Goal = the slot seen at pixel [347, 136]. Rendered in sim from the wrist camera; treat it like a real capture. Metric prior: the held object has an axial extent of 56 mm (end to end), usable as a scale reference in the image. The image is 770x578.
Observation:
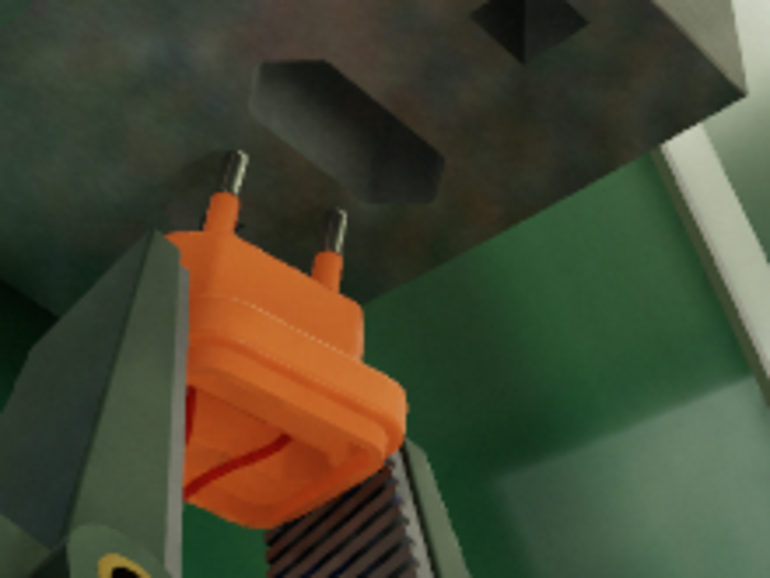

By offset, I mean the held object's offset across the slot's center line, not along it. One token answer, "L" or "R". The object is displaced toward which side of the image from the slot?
L
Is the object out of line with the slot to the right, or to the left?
left
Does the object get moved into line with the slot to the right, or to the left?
right
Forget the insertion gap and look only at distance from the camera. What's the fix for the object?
Move it toward the camera.
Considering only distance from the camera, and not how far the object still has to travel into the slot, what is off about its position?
It is too far from the camera
